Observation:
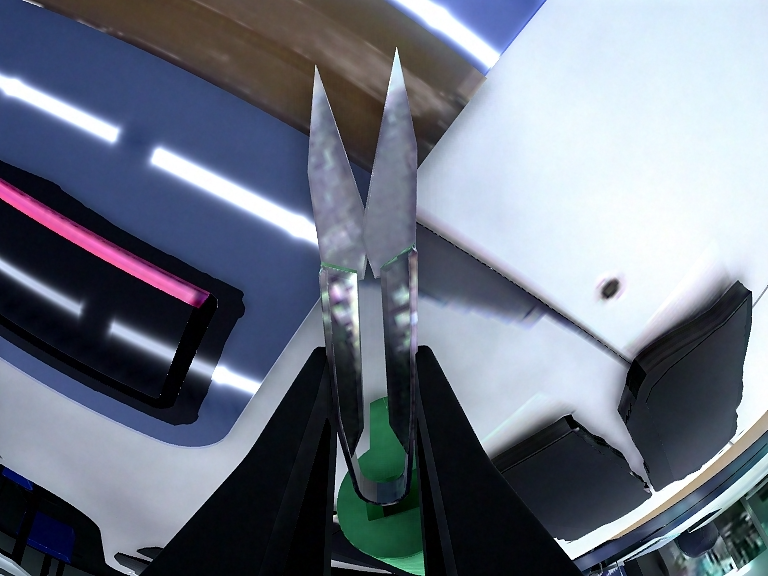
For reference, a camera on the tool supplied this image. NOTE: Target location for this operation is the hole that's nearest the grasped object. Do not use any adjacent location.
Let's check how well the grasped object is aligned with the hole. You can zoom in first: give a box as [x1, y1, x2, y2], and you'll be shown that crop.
[240, 296, 520, 576]
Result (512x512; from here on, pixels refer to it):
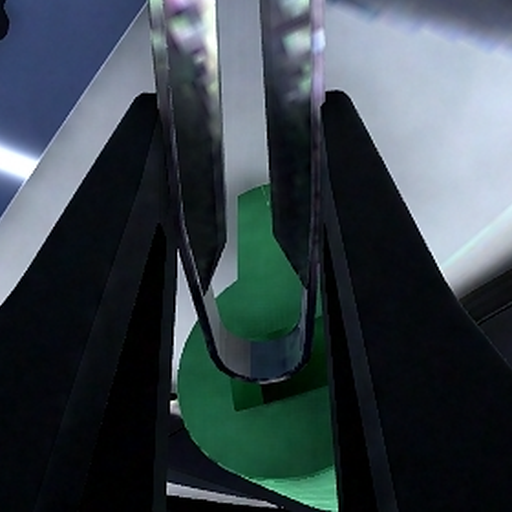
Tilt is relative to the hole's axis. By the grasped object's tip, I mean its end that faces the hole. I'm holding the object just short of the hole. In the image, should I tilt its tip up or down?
Up
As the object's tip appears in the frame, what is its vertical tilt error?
Tip tilted down
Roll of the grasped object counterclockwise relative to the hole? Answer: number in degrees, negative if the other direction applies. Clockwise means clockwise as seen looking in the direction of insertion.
-5
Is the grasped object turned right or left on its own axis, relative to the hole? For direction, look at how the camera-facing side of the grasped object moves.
Left
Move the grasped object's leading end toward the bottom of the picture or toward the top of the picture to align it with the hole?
Up
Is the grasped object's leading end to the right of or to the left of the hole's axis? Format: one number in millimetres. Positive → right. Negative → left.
0.4
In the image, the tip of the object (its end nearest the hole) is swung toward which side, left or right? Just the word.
left
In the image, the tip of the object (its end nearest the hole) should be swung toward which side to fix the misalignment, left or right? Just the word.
right
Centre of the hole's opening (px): (286, 362)
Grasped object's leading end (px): (262, 365)
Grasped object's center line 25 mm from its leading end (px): (256, 258)
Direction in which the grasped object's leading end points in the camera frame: [0.03, 0.93, 0.37]
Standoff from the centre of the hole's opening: 11.6 mm
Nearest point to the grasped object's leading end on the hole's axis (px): (260, 338)
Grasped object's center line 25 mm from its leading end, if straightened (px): (188, 301)
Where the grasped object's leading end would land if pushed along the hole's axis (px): (289, 387)
